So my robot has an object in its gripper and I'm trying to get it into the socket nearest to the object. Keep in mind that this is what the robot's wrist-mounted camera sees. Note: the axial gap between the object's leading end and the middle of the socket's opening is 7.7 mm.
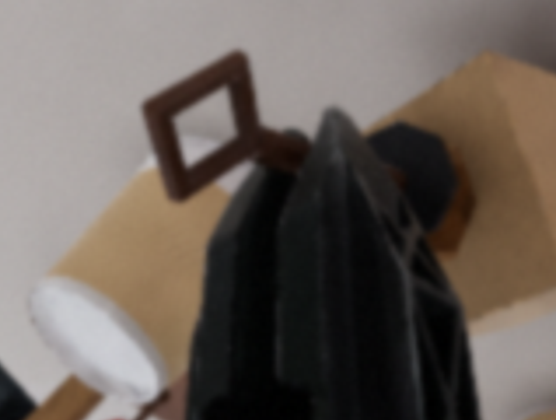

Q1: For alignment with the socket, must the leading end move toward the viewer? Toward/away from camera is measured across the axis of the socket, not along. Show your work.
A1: Leading end at [401, 184], socket at [413, 203]
Gap along the axis ≈ 7.7 mm
Pushed straight in, it lands at [424, 186]
Its miss has a component of 9.2 px toward the viewer
Scale that way ≈ 3.69 px/mm
Offset = 9.2 / 3.69 = 2.5 mm
Answer: No
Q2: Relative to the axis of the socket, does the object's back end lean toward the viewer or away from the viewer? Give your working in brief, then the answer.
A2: If it were straight, the object would be seen about 41° from end-on
It's seen about 27° from end-on
Its back end leans 41 - 27 = 14° toward the viewer, so its leading end points away from the viewer
Answer: Toward
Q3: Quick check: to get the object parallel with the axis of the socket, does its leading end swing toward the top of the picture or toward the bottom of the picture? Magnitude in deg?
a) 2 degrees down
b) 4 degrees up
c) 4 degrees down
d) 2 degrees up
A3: b
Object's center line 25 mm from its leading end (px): [336, 166]
